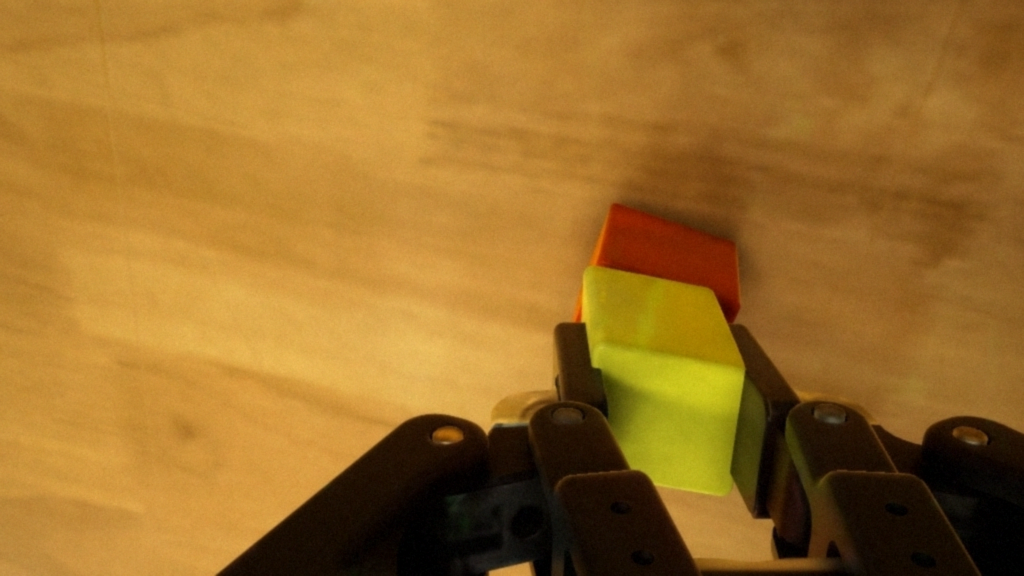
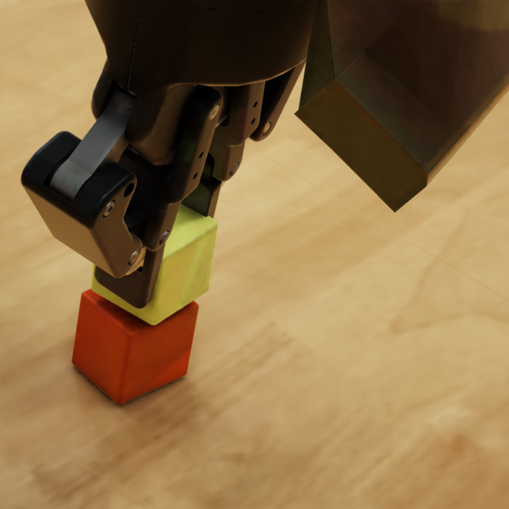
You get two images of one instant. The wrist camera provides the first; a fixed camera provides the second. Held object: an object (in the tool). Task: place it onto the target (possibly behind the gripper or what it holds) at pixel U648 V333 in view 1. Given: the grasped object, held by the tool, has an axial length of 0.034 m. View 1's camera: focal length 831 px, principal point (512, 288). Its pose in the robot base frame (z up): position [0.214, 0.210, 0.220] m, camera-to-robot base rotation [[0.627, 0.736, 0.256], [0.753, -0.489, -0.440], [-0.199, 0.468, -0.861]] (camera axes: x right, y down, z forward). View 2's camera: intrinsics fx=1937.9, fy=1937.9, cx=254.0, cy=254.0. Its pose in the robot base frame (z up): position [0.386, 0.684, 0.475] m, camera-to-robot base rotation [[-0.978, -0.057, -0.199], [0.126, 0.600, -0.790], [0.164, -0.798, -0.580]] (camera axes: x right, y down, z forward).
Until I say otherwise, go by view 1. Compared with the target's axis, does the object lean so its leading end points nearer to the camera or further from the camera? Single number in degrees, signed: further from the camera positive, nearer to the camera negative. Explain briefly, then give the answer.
Leading end at (644, 333)
30 mm back along its center line: (664, 412)
If it were straight, that would be at (634, 416)
The difference has a component of 6.6 px nearer to the camera
At about 4.33 px/mm, that's 6.6 / 4.33 = 1.5 mm
Its rear end leans asin(1.5 / 30) = 3° that way, so its leading end points further from the camera
Answer: 3
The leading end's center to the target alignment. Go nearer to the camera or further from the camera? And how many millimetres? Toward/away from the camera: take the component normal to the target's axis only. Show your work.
View 1: leading end at (644, 333), target at (648, 333)
View 2: leading end at (150, 289), target at (141, 298)
Let g be the gap along the axis, d the offset away from view 1's camera, and s the offset to the right in view 1
s ≈ -0.8 mm
In view 1 it looks 0.3 mm out along the axis: 0.52 g + 0.86 d = 0.3
In view 2 it looks 3.5 mm out along the axis: 0.8 g + 0.31 d - 0.52 s = 3.5
Solving: g = 4.9 mm, d = -2.6 mm
Answer: 2.6 mm further
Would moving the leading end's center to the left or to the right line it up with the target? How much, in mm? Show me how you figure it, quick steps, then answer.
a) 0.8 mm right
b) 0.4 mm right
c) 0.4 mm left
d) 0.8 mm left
Leading end at (644, 333), target at (648, 333)
Gap along the axis ≈ 5.0 mm
Pushed straight on, it lands at (646, 322)
Its miss has a component of 3.4 px to the left
Scale that way ≈ 4.52 px/mm
Offset = 3.4 / 4.52 = 0.8 mm
Answer: a
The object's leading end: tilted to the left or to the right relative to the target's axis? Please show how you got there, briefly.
Leading end at (644, 333)
30 mm back along its center line: (664, 412)
If it were straight, that would be at (634, 416)
The difference has a component of 28.6 px to the right
At about 5.44 px/mm, that's 28.6 / 5.44 = 5.3 mm
Its rear end leans asin(5.3 / 30) = 10° that way, so its leading end points to the left
Answer: left
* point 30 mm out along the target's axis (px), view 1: (639, 412)
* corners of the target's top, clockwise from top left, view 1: (598, 256), (743, 305), (694, 404), (560, 358)
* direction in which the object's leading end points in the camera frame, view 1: [0.02, -0.44, 0.90]
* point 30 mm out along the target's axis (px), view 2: (152, 229)
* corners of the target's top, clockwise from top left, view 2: (79, 290), (150, 263), (201, 305), (130, 335)
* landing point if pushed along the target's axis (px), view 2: (148, 300)
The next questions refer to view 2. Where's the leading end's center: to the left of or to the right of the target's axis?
right
